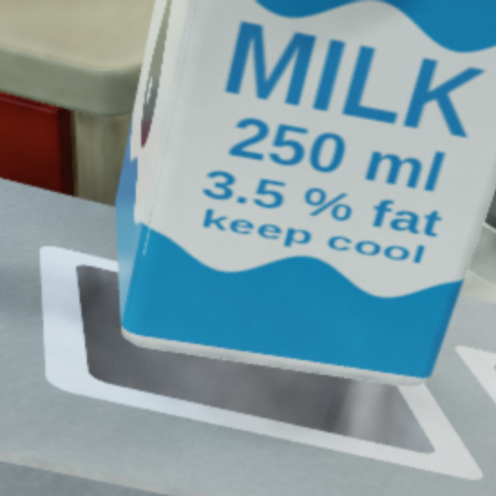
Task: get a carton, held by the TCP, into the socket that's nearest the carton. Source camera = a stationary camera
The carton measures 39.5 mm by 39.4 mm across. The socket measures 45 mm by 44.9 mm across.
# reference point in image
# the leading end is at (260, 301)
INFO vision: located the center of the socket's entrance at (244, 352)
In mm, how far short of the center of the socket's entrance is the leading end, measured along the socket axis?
7.4 mm

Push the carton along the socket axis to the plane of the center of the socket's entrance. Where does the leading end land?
(244, 351)

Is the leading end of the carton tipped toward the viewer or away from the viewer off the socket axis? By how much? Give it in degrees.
Away, 9°

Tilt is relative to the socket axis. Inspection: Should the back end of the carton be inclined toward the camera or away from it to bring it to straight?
The back end should be inclined 9° away from the camera.

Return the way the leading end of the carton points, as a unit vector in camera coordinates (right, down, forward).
[-0.23, 0.83, 0.51]

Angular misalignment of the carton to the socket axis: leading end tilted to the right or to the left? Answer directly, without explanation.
Right

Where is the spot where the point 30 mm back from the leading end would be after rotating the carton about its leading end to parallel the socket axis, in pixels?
(329, 80)
